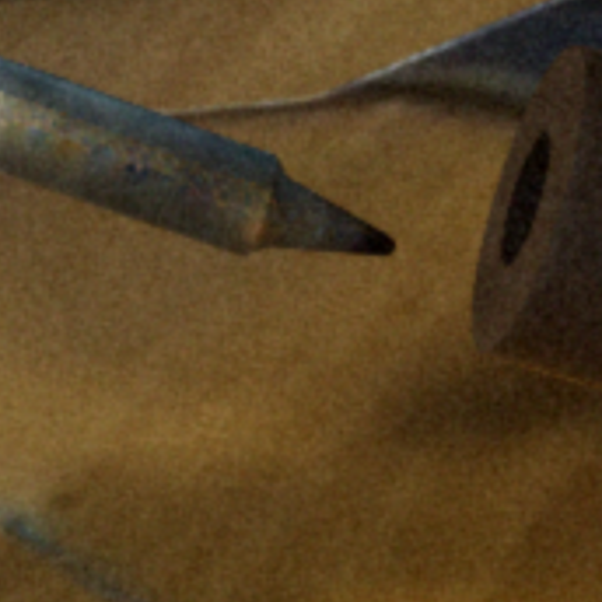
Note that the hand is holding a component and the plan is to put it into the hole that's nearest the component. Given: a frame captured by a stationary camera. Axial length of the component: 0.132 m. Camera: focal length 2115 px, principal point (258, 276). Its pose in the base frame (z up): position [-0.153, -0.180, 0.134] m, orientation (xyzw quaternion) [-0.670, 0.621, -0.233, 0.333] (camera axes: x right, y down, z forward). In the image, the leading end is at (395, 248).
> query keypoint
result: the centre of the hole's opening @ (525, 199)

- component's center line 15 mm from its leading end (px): (168, 181)
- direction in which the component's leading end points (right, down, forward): [0.95, 0.28, 0.11]

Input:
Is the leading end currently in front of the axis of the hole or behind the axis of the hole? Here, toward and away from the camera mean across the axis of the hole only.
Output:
in front

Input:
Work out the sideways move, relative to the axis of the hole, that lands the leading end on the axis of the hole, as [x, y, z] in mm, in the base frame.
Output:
[8.8, 0.1, -0.3]

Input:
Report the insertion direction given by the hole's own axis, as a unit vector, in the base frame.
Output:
[0.00, -0.93, -0.37]

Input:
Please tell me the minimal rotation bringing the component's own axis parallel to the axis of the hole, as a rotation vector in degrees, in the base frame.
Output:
[0, 0, 0]

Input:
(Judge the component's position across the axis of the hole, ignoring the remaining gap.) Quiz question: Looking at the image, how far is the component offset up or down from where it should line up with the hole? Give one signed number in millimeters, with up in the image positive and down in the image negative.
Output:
-5.5 mm

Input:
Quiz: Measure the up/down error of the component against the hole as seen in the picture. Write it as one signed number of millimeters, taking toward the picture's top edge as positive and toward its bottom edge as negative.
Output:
-5.5 mm
